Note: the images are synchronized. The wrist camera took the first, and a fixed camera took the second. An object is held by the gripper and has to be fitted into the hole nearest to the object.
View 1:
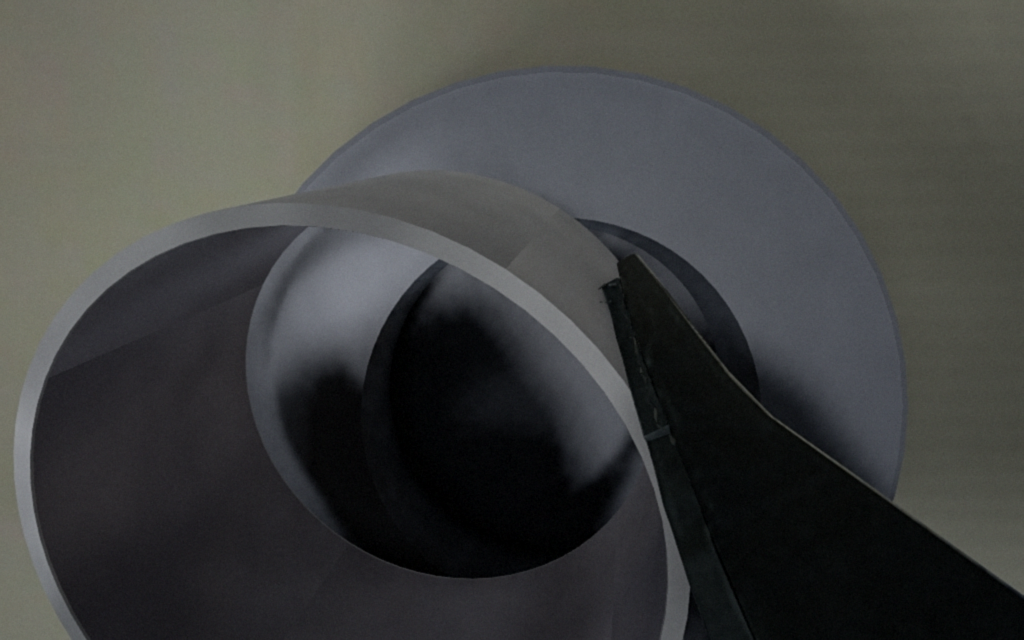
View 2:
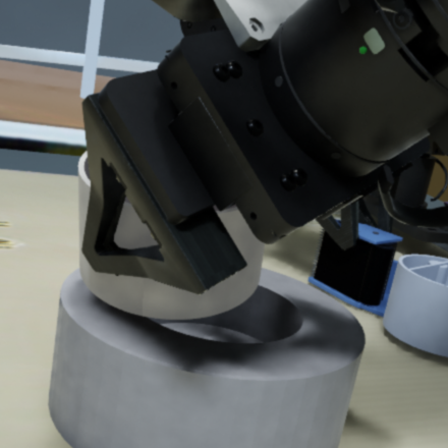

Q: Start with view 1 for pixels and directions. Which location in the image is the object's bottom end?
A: [440, 397]
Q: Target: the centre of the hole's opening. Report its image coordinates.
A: [559, 419]
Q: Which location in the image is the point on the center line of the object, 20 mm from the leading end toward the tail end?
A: [405, 447]
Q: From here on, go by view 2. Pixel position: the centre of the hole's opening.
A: [217, 303]
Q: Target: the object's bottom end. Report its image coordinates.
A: [171, 265]
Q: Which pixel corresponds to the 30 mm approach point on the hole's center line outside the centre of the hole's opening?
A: [228, 242]
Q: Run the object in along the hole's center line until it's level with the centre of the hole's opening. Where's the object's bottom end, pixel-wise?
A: [166, 296]
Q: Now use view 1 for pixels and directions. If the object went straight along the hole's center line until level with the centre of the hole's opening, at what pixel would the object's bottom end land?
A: [450, 382]
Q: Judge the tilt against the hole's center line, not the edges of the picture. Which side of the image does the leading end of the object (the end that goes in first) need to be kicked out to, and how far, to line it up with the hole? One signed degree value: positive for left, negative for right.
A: 9°
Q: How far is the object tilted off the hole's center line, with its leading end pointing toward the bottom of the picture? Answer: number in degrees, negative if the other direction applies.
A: -11
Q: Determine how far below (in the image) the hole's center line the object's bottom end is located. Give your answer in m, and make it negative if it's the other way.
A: -0.0074
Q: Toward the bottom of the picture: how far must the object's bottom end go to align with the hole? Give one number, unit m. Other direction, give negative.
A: 0.0074
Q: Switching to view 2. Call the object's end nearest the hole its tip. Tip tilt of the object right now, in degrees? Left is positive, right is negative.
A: -4°
